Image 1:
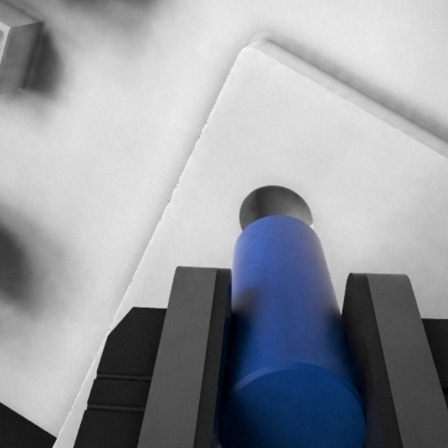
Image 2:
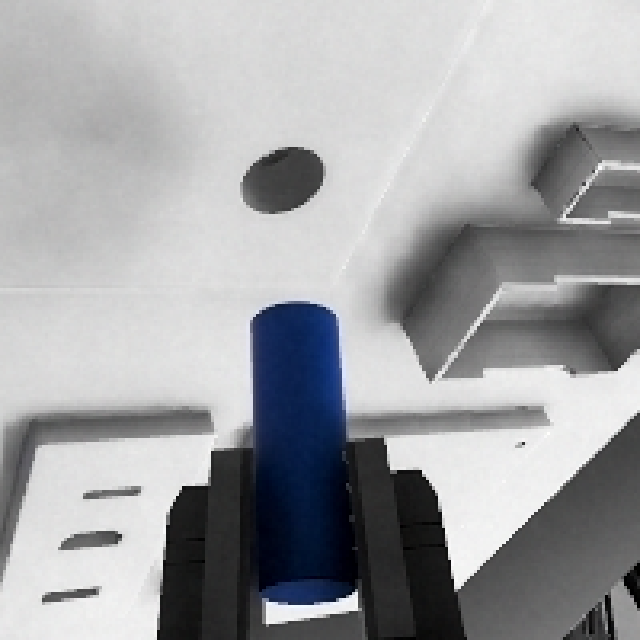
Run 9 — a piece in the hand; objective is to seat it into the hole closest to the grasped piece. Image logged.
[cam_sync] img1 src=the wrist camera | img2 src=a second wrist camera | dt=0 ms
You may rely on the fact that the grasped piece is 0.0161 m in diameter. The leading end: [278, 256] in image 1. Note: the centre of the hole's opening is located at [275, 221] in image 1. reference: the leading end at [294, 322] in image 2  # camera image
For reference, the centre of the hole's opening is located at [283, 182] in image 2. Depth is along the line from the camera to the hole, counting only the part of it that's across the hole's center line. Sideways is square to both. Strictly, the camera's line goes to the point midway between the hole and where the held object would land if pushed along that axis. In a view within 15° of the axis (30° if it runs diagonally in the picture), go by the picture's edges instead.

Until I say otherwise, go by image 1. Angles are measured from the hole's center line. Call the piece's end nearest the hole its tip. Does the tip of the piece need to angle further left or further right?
Further right

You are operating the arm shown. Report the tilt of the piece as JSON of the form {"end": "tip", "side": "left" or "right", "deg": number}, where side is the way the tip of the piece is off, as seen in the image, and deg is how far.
{"end": "tip", "side": "left", "deg": 11}
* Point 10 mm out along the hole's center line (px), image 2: [298, 218]
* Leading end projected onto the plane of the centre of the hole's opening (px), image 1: [308, 199]

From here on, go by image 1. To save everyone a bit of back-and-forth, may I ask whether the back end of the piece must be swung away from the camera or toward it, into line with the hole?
Away

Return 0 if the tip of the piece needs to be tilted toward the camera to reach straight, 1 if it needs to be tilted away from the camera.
0
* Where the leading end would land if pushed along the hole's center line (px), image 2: [251, 214]
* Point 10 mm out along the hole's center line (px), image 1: [264, 240]
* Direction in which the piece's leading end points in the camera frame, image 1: [0.04, -0.32, 0.95]

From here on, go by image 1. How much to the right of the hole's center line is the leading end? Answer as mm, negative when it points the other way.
+3.9

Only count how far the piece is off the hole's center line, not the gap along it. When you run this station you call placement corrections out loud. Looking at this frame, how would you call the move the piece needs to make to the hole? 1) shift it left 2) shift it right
1
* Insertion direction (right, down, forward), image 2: [-0.29, -0.78, 0.55]

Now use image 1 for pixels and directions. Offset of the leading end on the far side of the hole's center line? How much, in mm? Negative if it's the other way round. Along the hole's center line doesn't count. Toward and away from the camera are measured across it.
-8.6

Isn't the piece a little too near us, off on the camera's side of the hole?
Yes
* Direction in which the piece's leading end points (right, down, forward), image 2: [-0.04, -0.88, 0.47]
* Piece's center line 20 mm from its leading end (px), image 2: [299, 423]
